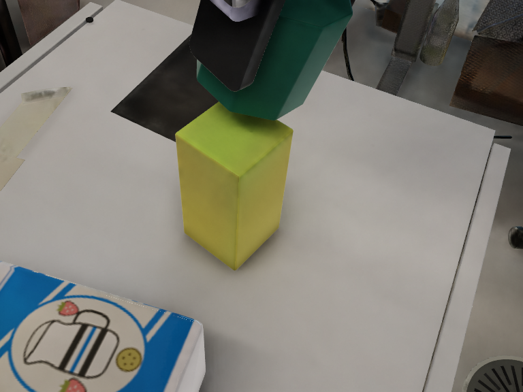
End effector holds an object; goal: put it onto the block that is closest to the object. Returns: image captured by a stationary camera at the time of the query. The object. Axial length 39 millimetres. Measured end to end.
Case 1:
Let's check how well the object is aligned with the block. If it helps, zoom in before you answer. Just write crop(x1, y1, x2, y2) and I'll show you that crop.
crop(70, 0, 350, 280)
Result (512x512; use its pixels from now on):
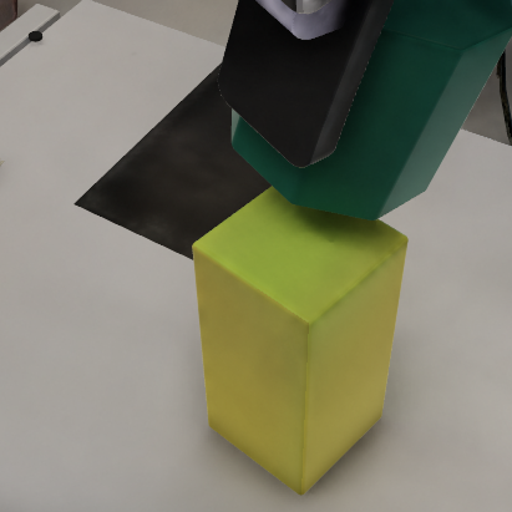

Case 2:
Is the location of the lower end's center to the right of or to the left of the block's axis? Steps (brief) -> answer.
Lower end at [329, 141], block at [301, 239]
Gap along the axis ≈ 10.9 mm
Pushed straight on, it lands at [326, 185]
Its miss has a component of 22.5 px to the right
Scale that way ≈ 5.21 px/mm
Offset = 22.5 / 5.21 = 4.3 mm
Answer: right

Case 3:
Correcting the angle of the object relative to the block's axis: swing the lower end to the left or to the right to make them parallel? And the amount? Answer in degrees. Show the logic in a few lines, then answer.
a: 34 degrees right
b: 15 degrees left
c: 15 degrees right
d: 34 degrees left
Lower end at [329, 141]
10 mm back along its center line: [345, 101]
If it were straight, that would be at [331, 97]
The difference has a component of 14.3 px to the right
At about 5.54 px/mm, that's 14.3 / 5.54 = 2.6 mm
Its top leans asin(2.6 / 10) = 15° that way, so its lower end points to the left
Answer: c

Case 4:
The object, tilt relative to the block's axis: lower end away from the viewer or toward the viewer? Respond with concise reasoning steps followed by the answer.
Lower end at [329, 141]
10 mm back along its center line: [345, 101]
If it were straight, that would be at [331, 97]
The difference has a component of 2.0 px toward the viewer
At about 3.43 px/mm, that's 2.0 / 3.43 = 0.6 mm
Its top leans asin(0.6 / 10) = 3° that way, so its lower end points away from the viewer
Answer: away

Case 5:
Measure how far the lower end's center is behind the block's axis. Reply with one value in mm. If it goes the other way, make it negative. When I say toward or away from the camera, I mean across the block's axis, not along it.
15.4
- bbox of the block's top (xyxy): [188, 165, 412, 325]
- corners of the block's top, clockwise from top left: [188, 243], [295, 165], [412, 236], [309, 325]
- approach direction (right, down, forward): [-0.06, 0.62, 0.78]
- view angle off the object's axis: 49 degrees
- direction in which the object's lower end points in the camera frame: [-0.32, 0.54, 0.78]
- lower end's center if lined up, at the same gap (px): [303, 195]
